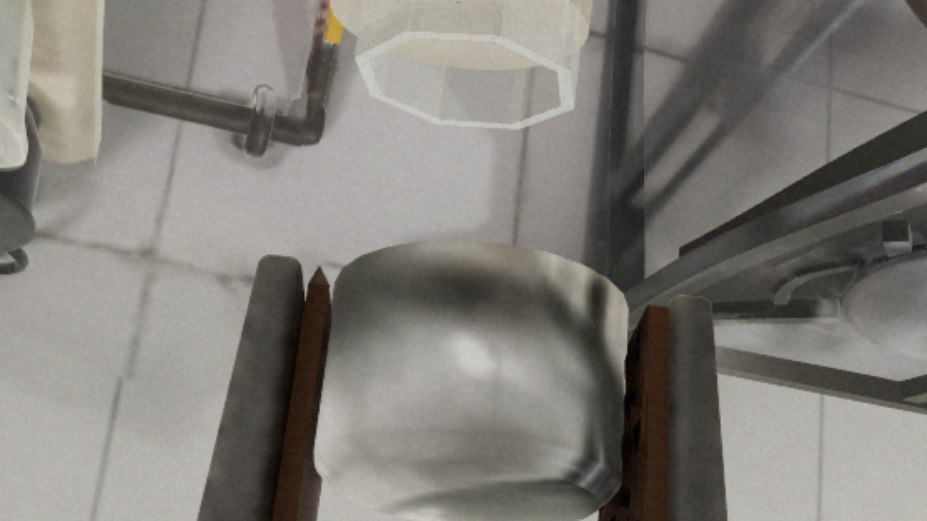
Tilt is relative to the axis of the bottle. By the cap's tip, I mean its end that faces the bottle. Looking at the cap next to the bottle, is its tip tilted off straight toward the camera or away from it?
Its tip is tilted off away from the camera.
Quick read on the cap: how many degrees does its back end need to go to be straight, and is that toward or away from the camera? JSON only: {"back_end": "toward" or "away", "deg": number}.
{"back_end": "away", "deg": 7}
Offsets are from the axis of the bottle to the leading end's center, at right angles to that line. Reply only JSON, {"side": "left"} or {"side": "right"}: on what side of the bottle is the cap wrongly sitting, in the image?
{"side": "right"}
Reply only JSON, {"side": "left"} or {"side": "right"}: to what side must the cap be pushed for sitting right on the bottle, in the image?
{"side": "left"}
